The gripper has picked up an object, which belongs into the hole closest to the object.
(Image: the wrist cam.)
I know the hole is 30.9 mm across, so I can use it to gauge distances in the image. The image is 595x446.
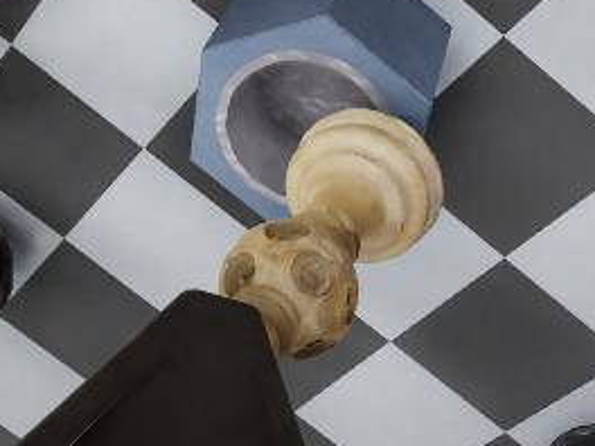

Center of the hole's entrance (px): (304, 134)
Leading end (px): (368, 180)
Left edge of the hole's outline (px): (227, 106)
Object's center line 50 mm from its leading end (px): (263, 313)
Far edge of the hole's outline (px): (282, 197)
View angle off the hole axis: 33°
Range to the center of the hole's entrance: 21.1 cm
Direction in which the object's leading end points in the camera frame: [0.43, -0.42, 0.80]
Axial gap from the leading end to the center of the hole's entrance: 6.7 mm
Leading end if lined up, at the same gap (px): (296, 152)
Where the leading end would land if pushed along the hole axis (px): (374, 161)
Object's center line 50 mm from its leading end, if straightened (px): (312, 359)
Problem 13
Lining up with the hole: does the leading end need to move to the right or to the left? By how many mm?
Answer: Left, 14.3 mm
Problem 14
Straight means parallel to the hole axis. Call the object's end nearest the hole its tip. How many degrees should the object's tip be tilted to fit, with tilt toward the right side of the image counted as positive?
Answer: -11°
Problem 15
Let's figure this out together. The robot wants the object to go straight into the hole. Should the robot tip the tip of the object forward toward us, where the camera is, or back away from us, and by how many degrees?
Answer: Forward toward us, 5 degrees.
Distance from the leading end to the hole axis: 14.3 mm
